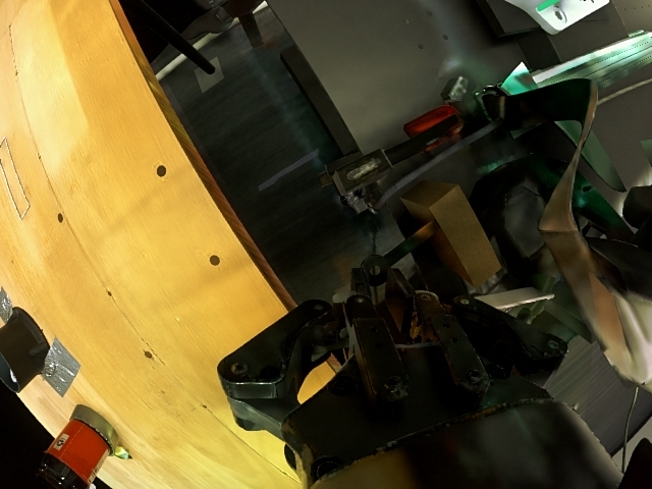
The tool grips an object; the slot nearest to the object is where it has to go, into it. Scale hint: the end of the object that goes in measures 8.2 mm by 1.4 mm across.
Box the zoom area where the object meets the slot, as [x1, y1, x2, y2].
[360, 160, 470, 270]
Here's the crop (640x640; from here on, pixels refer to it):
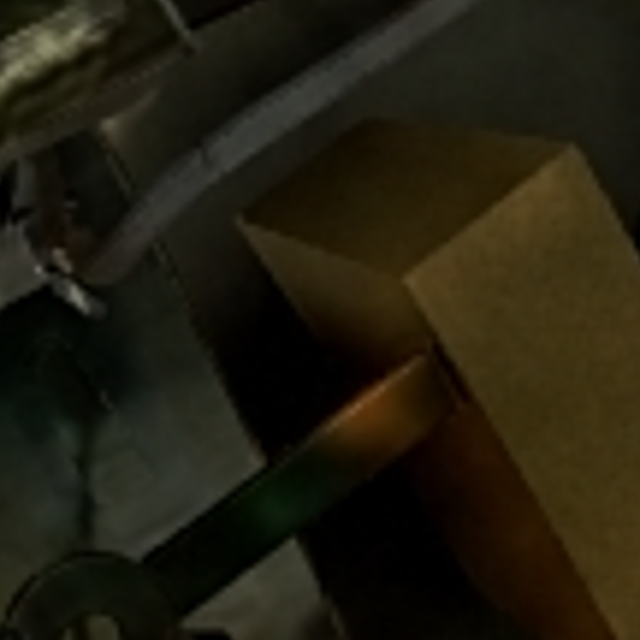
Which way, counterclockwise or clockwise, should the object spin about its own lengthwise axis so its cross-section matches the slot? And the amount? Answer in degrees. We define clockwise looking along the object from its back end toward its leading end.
Unclear from this view: somewhere between 10° clockwise and 25° counterclockwise. A closer look or another angle would help.
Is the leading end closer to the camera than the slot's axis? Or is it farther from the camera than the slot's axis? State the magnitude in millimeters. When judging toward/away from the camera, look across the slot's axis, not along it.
Can't tell exactly from this view: probably between 10.0 mm closer and 2.0 mm farther. A closer look or another angle would help.
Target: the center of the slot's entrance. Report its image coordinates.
[448, 369]
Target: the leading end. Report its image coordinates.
[442, 378]
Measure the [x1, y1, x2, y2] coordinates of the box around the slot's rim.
[425, 335, 470, 402]
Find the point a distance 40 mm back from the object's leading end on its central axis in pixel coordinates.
[134, 615]
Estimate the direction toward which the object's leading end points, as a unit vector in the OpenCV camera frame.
[0.79, -0.60, -0.14]
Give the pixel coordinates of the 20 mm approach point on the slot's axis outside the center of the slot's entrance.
[299, 483]
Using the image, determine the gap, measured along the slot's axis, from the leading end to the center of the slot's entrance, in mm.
1.9 mm
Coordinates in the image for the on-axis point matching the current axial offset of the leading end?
[434, 380]
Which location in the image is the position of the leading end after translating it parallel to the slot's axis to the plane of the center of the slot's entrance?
[456, 367]
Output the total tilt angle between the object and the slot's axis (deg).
1°
